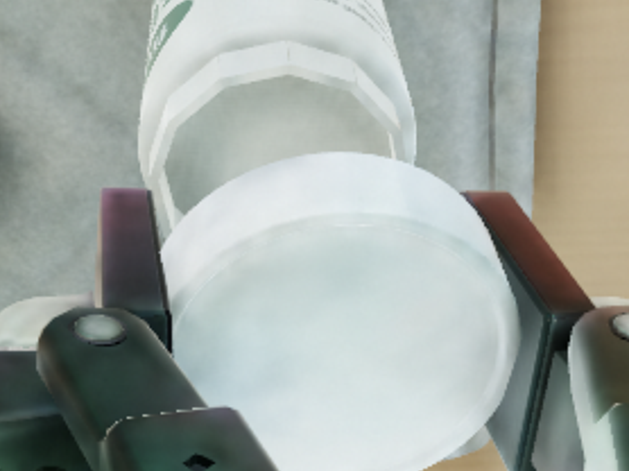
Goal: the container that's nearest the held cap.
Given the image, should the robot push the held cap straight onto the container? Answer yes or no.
No. Swing the held cap's back end 3.2 deg to the left and 4.9 deg nearer to the camera, pivoting on its leading end. Move the held cap 3.6 mm to the left. Then slide it straight on.

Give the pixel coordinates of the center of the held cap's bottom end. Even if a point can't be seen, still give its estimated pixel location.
(321, 300)

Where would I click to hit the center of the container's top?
(279, 185)

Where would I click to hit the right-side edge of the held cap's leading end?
(497, 272)

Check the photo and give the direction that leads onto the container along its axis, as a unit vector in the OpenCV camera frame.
[0.02, -0.52, 0.85]

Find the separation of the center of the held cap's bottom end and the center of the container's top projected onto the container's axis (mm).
29.3

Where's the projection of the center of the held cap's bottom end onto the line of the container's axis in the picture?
(291, 303)

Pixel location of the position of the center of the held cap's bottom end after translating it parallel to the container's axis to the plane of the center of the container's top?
(305, 182)
